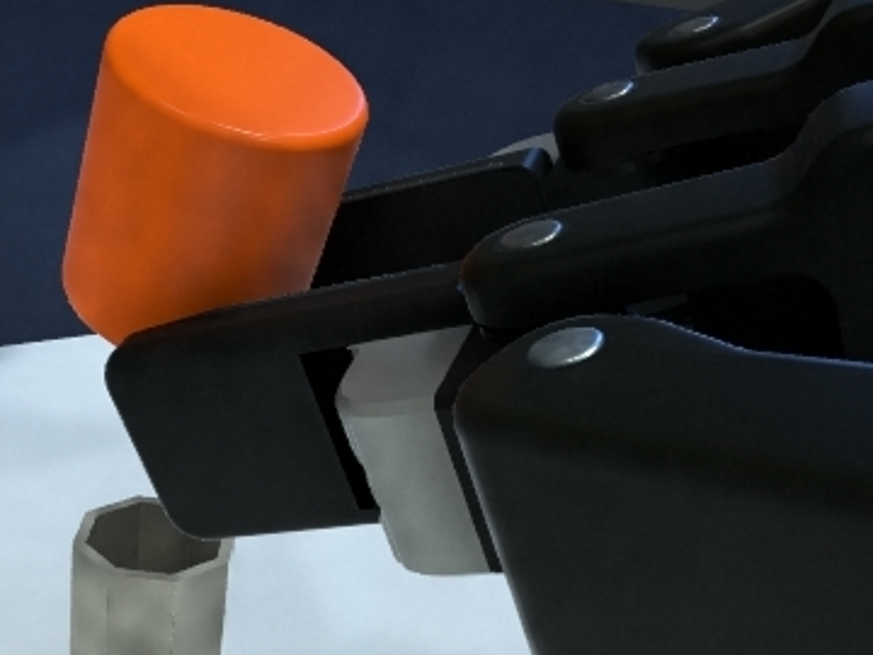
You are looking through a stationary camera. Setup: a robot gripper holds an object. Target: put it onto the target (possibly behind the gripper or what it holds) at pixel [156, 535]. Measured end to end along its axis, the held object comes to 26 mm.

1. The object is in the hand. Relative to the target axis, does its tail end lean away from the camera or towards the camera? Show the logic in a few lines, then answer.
If it were straight, the object would be seen about 69° from end-on
It's seen about 54° from end-on
Its tail end leans 69 - 54 = 15° towards the camera, so its bottom points away from the camera
Answer: towards

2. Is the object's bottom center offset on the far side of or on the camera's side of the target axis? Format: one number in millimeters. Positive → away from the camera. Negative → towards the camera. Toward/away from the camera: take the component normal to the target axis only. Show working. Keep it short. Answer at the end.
Bottom at (180, 299), target at (156, 535)
Gap along the axis ≈ 30.7 mm
Pushed straight on, it lands at (166, 551)
Its miss has a component of 15.8 px towards the camera
Scale that way ≈ 4.6 px/mm
Offset = 15.8 / 4.6 = 3.4 mm
Answer: -3.4

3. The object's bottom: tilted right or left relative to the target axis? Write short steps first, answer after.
Bottom at (180, 299)
20 mm back along its center line: (225, 129)
If it were straight, that would be at (190, 103)
The difference has a component of 35.4 px right
At about 10.67 px/mm, that's 35.4 / 10.67 = 3.3 mm
Its tail end leans asin(3.3 / 20) = 9° that way, so its bottom points left
Answer: left

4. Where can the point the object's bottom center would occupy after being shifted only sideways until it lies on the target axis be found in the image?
(168, 286)
